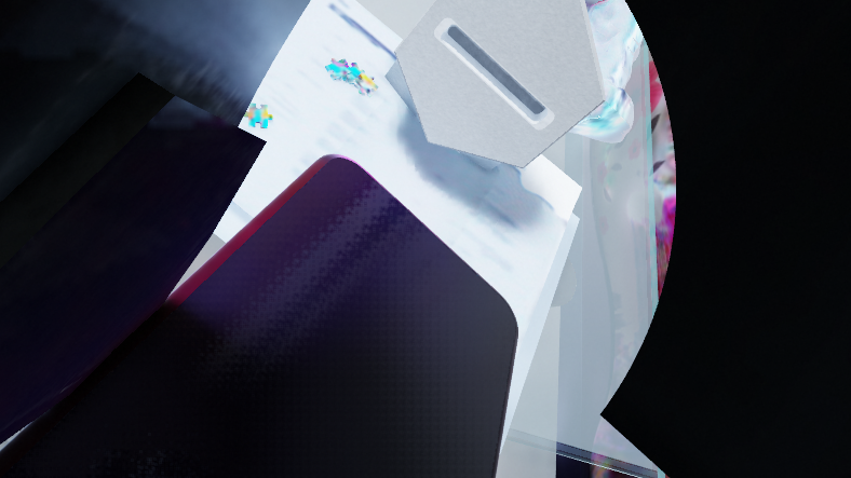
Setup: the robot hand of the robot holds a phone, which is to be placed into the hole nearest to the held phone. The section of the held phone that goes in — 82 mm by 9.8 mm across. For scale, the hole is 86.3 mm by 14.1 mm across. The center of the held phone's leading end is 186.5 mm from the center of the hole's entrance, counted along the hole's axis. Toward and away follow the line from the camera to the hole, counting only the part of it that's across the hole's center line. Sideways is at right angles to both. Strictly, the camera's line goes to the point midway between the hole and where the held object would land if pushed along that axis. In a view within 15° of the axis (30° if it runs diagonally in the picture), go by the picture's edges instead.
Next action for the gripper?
Shift the phone 5.6 mm to the left and 3.6 mm further from the camera. Then guide it straight in.
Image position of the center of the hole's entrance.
(494, 74)
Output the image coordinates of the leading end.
(424, 235)
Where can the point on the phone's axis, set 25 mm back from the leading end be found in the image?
(399, 285)
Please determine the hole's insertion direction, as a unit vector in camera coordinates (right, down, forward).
[0.33, -0.44, 0.83]
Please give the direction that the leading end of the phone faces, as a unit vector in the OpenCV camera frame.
[0.34, -0.44, 0.83]
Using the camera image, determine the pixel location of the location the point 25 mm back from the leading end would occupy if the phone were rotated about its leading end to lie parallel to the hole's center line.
(400, 285)
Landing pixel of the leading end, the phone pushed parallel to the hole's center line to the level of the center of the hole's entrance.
(504, 73)
